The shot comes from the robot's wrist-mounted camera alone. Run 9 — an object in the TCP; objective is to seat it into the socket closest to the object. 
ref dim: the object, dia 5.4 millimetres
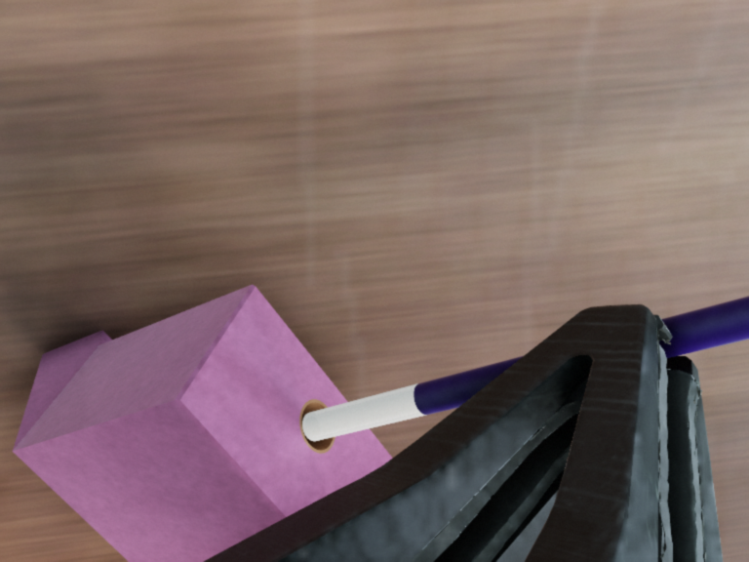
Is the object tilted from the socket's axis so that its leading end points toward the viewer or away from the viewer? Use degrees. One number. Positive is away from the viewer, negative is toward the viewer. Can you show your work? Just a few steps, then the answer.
If it were straight, the object would be seen about 50° from end-on
It's seen about 47° from end-on
Its back end leans 50 - 47 = 3° toward the viewer, so its leading end points away from the viewer
=> +3
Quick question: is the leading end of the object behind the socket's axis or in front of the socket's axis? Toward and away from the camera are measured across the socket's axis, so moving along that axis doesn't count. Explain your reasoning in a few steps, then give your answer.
Leading end at (312, 426), socket at (318, 426)
Gap along the axis ≈ 0.9 mm
Pushed straight in, it lands at (309, 427)
Its miss has a component of 8.9 px toward the viewer
Scale that way ≈ 3.46 px/mm
Offset = 8.9 / 3.46 = 2.6 mm
=> in front
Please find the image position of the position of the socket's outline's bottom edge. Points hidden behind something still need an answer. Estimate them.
(323, 449)
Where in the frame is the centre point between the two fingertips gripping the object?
(636, 346)
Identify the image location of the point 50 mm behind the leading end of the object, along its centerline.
(549, 367)
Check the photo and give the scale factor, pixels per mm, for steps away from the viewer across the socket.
3.4
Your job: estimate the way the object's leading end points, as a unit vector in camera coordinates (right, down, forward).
[-0.76, 0.28, 0.59]
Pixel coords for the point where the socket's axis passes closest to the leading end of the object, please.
(321, 425)
